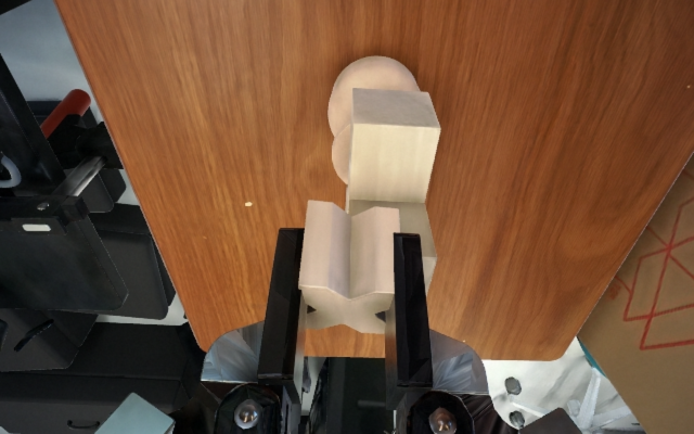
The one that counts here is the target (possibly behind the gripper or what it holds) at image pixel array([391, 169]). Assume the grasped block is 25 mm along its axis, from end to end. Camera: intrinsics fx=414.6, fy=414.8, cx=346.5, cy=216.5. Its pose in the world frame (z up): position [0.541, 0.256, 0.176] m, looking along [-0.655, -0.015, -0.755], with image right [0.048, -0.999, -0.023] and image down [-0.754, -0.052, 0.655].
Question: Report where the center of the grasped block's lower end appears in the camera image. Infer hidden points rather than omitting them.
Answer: [348, 230]
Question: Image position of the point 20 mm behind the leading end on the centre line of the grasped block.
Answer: [346, 294]
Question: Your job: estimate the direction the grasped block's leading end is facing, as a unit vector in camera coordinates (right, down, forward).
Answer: [0.03, -0.79, 0.61]
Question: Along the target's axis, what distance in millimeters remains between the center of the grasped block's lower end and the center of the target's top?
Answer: 37.4 mm
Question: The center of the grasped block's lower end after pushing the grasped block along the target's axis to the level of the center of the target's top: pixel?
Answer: [350, 157]
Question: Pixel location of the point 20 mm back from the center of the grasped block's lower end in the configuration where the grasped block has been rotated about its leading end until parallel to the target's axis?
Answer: [346, 285]
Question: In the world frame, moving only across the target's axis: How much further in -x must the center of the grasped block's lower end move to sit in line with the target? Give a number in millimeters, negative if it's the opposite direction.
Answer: 3.9
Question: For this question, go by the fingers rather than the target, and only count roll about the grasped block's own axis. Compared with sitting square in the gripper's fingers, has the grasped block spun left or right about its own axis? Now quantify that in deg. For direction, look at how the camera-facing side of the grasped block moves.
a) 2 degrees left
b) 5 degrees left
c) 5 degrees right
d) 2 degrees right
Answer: c
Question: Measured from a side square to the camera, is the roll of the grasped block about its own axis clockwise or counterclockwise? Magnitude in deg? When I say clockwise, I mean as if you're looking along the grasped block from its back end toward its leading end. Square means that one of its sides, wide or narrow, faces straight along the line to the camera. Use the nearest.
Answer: clockwise, 6 degrees
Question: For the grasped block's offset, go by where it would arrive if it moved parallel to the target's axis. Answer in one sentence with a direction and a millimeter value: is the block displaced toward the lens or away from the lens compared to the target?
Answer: It is displaced 5.7 mm toward the lens.
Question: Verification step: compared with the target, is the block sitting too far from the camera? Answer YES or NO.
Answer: NO
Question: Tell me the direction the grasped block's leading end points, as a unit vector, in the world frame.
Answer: [0.20, 0.01, -0.98]
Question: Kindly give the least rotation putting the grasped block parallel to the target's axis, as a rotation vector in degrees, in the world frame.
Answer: [0, 11, 0]
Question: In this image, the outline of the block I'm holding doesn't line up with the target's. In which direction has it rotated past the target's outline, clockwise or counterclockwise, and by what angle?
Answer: Clockwise, 5°.
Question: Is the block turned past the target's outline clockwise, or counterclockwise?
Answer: clockwise
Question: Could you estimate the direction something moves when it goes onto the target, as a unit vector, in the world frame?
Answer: [0.00, 0.00, -1.00]
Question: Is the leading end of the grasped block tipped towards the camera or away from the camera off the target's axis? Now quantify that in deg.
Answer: towards, 11 degrees
